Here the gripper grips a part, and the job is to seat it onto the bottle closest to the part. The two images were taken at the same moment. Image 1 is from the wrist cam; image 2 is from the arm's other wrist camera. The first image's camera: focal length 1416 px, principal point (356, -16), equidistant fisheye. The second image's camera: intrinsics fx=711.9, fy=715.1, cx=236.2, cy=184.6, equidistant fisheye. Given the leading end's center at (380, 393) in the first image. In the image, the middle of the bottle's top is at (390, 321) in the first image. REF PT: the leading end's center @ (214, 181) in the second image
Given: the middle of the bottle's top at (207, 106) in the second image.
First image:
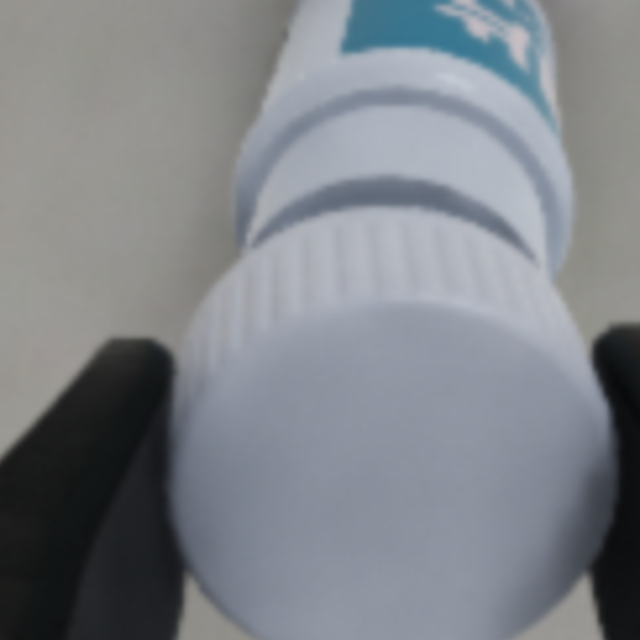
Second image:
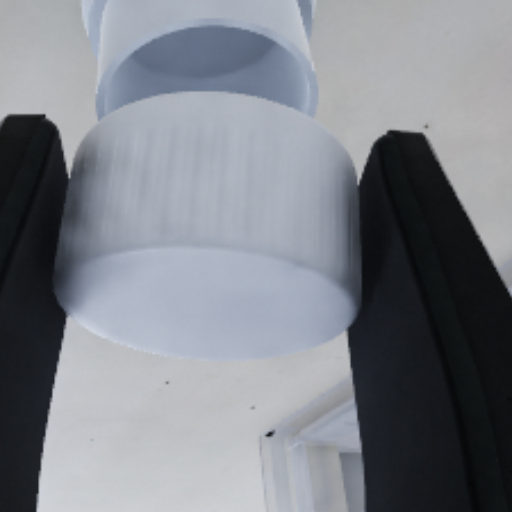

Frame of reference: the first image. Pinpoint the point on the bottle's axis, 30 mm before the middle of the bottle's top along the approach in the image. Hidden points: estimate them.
(366, 521)
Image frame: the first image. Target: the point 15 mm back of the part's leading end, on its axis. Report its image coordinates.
(392, 482)
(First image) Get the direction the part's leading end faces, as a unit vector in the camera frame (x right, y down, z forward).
[-0.05, -0.20, 0.98]
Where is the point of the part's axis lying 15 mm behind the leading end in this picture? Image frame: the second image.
(207, 290)
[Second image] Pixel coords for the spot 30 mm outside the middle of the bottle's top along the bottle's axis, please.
(225, 298)
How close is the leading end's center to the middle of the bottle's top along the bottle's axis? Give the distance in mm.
12.8 mm
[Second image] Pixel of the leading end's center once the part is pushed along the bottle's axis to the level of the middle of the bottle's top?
(208, 108)
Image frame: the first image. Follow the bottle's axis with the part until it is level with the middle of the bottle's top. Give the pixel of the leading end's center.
(389, 317)
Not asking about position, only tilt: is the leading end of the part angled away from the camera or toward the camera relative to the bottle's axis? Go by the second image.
Toward
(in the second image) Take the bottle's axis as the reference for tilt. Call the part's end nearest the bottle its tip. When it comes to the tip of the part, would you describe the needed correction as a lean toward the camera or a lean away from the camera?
Away
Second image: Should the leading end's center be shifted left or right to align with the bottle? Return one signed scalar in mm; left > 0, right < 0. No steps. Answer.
0.0
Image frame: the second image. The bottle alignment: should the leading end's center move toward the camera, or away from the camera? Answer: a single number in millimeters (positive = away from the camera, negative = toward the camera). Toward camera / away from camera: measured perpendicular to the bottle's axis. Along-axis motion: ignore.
-0.4
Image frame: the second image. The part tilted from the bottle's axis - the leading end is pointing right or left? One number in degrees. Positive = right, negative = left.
8
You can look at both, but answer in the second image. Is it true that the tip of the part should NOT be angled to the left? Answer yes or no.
no
